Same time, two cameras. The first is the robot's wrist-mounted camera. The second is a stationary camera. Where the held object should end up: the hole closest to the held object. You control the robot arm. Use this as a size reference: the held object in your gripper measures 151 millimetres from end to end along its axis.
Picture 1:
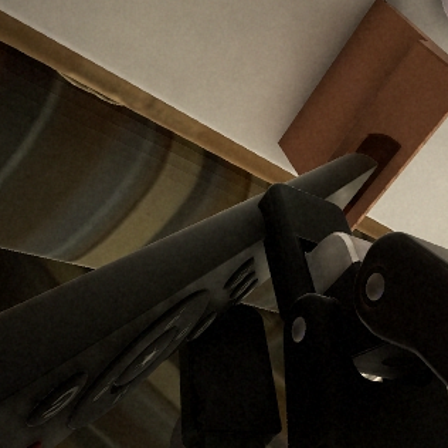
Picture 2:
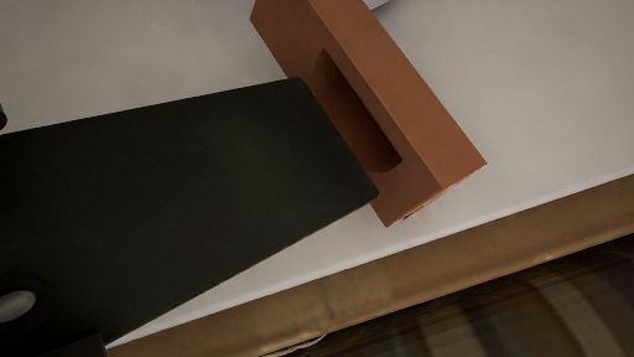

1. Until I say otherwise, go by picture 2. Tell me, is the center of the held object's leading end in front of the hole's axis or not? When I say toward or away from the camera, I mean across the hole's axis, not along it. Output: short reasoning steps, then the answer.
Picture 2: leading end at x=328, y=146, hole at x=347, y=118
Picture 1: leading end at x=336, y=189, hole at x=356, y=171
Let g be the gap along the axis, d the offset away from picture 2's camera, and s the offset downward in picture 2
s ≈ 5.8 mm
In picture 2 it looks 6.8 mm out along the axis: 0.71 g + 0.7 d - 0.03 s = 6.8
In picture 1 it looks 1.6 mm across the axis (down is positive): -0.99 d - 0.1 s = 1.6
Solving: g = 12.0 mm, d = -2.2 mm
=> Yes
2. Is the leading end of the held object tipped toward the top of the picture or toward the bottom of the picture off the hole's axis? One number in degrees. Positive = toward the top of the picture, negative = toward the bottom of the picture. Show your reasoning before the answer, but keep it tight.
Leading end at x=328, y=146
50 mm back along its center line: x=133, y=217
If it were straight, that would be at x=132, y=213
The difference has a component of 4.8 px toward the bottom of the picture
At about 5.42 px/mm, that's 4.8 / 5.42 = 0.9 mm
Its rear end leans asin(0.9 / 50) = 1° that way, so its leading end points toward the top of the picture
=> 1
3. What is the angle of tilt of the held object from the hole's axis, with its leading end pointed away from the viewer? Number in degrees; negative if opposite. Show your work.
If it were straight, the held object would be seen about 50° from end-on
It's seen about 51° from end-on
Its rear end leans 51 - 50 = 1° away from the viewer, so its leading end points toward the viewer
=> -1
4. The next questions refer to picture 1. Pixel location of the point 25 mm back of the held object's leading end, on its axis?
x=310, y=205
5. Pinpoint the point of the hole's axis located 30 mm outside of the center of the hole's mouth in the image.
x=329, y=188
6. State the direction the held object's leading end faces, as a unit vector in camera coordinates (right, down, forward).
[0.35, -0.22, 0.91]
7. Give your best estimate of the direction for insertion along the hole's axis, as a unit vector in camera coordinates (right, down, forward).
[0.33, -0.23, 0.92]
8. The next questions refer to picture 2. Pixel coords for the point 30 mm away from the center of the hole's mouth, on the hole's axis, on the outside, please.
x=261, y=143
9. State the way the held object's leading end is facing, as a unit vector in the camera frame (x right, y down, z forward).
[0.75, -0.32, 0.59]
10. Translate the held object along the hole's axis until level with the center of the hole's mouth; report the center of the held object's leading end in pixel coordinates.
x=358, y=136
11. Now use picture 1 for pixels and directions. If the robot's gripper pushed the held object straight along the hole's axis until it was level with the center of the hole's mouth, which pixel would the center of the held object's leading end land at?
x=346, y=182
